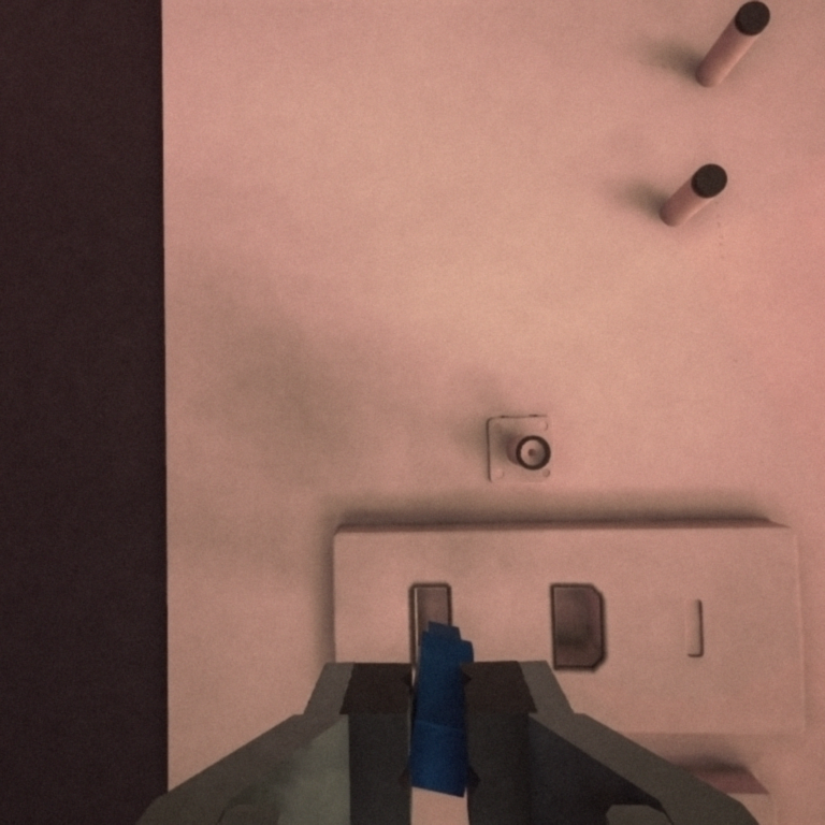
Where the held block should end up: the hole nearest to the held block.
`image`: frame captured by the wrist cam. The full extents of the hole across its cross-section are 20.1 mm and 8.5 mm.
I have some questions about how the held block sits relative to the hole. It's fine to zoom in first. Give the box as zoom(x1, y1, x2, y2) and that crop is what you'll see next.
zoom(220, 470, 570, 820)
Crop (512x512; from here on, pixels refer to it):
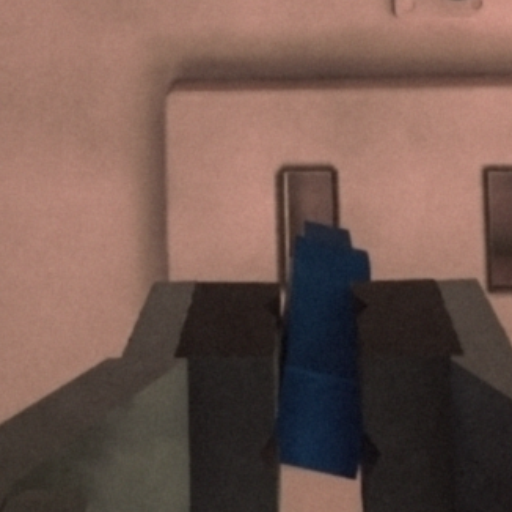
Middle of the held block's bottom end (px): (316, 289)
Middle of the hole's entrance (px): (309, 229)
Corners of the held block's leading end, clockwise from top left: (304, 220), (350, 229), (328, 359), (282, 350)
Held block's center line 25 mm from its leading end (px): (321, 415)
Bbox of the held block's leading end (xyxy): [282, 220, 350, 359]
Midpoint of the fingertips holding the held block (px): (316, 335)
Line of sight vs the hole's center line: 23°
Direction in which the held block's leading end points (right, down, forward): [0.03, 0.04, 1.00]
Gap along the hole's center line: 26.4 mm
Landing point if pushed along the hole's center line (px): (316, 211)

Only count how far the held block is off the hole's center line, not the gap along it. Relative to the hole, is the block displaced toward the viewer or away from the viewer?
Toward the viewer

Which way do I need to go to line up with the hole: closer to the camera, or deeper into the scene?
Deeper into the scene.

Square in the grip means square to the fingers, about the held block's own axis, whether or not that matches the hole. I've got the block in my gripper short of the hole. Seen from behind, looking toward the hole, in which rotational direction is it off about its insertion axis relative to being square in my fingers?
Clockwise

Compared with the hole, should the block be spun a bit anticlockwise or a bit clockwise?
anticlockwise

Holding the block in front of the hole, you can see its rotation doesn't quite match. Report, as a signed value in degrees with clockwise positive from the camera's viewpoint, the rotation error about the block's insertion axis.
+11 degrees

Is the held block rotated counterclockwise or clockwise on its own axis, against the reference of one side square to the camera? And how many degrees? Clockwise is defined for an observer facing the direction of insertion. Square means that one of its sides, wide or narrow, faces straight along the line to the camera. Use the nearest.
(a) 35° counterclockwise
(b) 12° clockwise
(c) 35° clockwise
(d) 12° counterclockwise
b

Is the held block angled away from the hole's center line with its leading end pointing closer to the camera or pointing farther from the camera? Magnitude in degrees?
Farther, 1°

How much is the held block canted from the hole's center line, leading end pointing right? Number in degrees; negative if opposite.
-1
